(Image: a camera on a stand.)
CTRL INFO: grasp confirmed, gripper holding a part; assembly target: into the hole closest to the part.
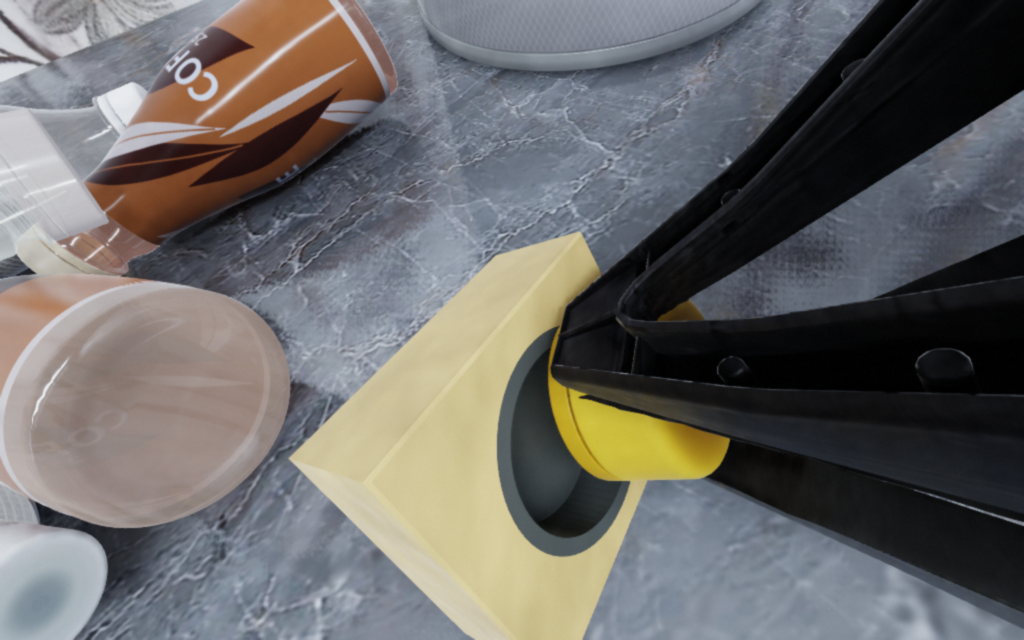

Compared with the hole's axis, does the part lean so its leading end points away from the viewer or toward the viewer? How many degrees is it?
1 degree away

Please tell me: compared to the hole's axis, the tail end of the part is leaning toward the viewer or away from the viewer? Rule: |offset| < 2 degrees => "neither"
neither

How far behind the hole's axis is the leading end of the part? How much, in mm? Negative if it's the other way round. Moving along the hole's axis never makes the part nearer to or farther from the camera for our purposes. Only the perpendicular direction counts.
3.2

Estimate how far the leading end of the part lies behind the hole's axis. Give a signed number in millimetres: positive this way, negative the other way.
3.2

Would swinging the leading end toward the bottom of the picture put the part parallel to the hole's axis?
No

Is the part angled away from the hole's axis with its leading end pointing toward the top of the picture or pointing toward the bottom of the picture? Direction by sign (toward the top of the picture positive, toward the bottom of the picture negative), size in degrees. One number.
-8

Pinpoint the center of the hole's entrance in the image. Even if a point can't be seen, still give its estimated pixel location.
(578, 435)

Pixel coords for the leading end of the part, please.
(604, 390)

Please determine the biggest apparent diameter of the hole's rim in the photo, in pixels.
198

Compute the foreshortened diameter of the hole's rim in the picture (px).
118

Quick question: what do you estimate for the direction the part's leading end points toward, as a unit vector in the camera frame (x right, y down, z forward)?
[-0.69, 0.24, 0.69]

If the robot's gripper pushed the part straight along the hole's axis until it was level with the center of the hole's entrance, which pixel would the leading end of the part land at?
(590, 390)
